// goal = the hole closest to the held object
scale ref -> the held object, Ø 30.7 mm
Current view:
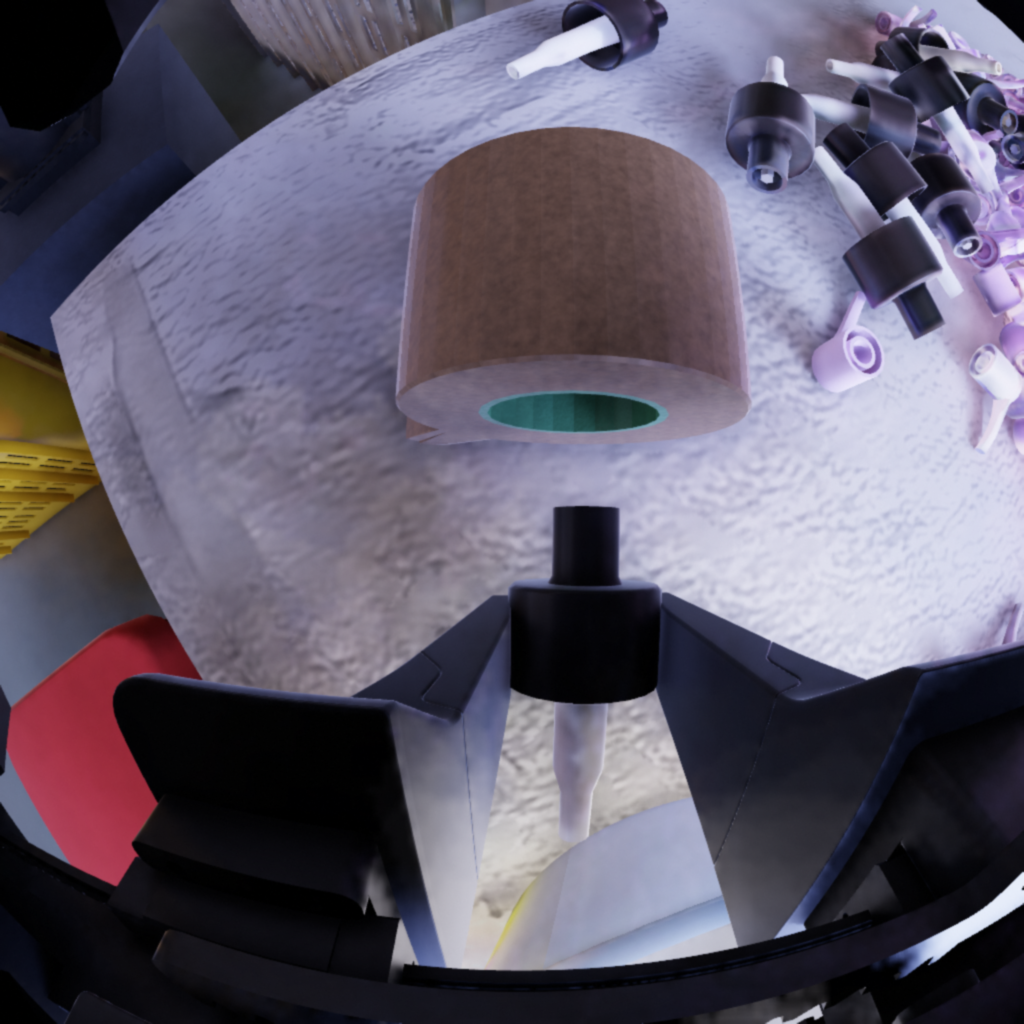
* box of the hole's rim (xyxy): [488, 393, 659, 431]
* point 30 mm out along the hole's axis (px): (570, 575)
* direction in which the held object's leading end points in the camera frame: [0.02, -1.00, 0.05]
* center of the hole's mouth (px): (573, 415)
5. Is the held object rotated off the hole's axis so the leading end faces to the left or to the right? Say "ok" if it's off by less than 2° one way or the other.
ok
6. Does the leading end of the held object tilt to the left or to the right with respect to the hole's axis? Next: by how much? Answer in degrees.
left, 1°
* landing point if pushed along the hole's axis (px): (587, 423)
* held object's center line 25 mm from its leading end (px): (583, 632)
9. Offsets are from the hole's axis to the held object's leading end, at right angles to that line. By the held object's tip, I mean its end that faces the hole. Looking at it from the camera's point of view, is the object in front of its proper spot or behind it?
behind
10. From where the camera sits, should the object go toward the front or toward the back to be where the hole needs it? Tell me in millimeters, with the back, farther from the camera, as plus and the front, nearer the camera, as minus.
-7 mm
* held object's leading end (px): (586, 508)
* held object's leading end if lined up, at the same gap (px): (572, 506)
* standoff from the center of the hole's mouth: 17 mm
